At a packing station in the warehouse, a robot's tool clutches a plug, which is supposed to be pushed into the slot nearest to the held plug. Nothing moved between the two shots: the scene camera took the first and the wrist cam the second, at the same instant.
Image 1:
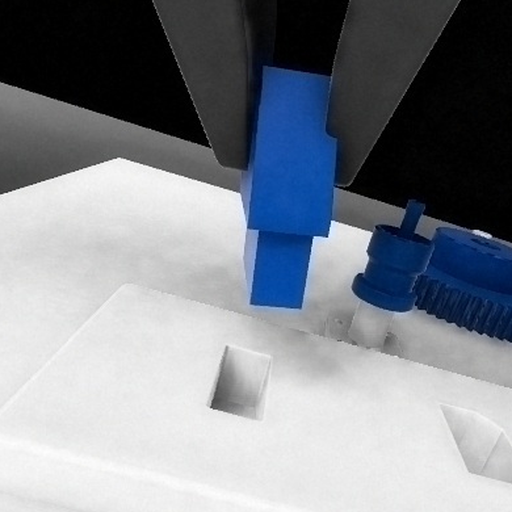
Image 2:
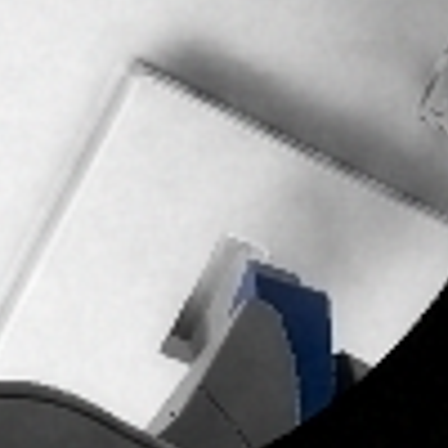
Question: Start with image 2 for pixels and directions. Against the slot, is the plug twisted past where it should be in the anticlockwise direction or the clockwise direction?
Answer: anticlockwise
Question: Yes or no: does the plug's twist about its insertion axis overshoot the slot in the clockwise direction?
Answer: No
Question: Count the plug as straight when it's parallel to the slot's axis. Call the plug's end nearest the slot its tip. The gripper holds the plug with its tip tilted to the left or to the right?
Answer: The tip is tilted to the right.
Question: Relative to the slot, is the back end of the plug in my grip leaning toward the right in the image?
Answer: No
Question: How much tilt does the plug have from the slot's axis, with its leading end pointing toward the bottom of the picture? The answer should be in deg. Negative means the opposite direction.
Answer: 2.5
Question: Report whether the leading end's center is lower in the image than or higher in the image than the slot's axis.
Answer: higher
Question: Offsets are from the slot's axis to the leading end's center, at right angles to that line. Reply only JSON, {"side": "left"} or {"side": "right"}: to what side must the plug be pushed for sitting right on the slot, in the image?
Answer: {"side": "left"}
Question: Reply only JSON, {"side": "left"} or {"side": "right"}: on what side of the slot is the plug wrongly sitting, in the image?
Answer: {"side": "right"}
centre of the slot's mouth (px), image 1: (243, 378)
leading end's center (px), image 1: (269, 281)
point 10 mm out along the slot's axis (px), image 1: (260, 316)
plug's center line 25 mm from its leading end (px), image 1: (296, 81)
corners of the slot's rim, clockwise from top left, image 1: (226, 343), (272, 356), (263, 421), (206, 406)
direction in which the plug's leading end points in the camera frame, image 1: [-0.14, 0.89, 0.43]
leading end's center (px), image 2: (248, 331)
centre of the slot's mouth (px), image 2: (214, 303)
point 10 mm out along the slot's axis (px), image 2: (232, 331)
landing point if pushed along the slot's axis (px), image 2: (220, 290)
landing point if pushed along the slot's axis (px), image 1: (243, 371)
